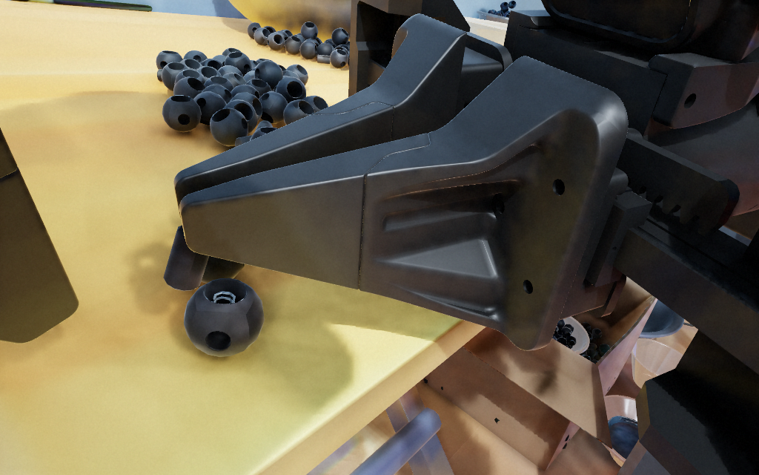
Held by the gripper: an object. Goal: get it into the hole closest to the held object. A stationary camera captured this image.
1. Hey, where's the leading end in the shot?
(181, 281)

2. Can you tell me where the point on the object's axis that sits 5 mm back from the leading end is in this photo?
(187, 262)

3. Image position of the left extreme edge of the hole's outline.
(204, 291)

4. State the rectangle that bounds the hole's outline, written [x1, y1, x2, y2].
[204, 279, 246, 303]

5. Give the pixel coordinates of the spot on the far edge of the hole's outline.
(225, 279)

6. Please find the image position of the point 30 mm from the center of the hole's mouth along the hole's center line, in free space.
(230, 167)

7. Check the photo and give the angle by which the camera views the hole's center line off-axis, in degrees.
54

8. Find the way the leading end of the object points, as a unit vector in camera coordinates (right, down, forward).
[-0.40, 0.84, 0.38]

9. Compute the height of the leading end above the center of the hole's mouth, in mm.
3.3

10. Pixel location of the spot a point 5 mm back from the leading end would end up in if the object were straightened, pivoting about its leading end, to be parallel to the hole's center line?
(181, 261)

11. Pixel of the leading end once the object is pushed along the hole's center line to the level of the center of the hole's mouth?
(182, 293)

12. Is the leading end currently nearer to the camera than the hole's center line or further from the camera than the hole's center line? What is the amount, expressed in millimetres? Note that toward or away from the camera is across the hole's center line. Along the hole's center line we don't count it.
0.5 mm nearer
